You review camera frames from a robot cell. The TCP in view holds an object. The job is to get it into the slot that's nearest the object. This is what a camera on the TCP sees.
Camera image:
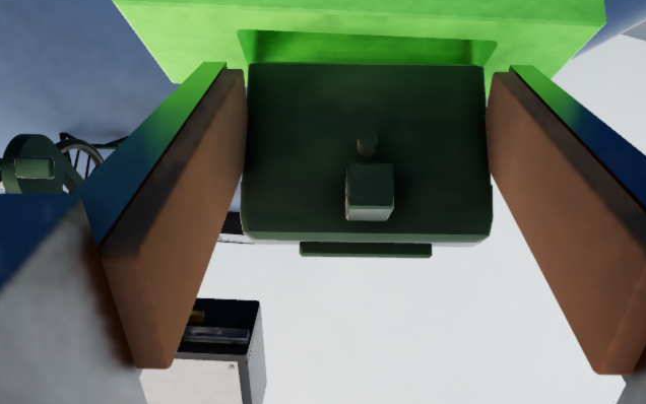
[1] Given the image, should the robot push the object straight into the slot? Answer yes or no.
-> Yes. It's lined up and straight, so guide it straight in.

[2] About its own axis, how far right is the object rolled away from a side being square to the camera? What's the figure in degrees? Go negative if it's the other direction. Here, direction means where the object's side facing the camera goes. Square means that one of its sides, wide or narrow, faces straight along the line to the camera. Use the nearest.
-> 3
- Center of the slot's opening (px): (364, 59)
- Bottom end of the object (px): (364, 79)
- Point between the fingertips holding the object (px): (366, 110)
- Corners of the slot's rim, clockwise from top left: (234, 28), (500, 40), (471, 85), (251, 75)
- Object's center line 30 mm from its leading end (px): (364, 235)
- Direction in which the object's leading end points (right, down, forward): [0.01, -0.96, 0.29]
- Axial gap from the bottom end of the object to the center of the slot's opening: 4.0 mm
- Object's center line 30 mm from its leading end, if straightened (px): (359, 235)
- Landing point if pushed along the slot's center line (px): (364, 60)
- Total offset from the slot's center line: 0.3 mm
